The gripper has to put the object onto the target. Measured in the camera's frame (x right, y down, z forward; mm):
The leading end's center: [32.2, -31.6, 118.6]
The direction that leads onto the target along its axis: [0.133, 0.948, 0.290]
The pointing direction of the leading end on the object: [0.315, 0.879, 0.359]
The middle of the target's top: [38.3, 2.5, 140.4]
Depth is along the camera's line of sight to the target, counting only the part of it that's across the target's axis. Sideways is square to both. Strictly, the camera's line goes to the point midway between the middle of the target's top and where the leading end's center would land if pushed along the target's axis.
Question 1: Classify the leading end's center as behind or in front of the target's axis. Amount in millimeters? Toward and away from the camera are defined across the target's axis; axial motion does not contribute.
11 mm in front
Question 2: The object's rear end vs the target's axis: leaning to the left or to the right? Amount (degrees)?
9.2° left
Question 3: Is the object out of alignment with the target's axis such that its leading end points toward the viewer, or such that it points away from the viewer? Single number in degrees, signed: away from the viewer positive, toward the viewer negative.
+7.5
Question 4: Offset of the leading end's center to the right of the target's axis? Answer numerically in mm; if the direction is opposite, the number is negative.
+2
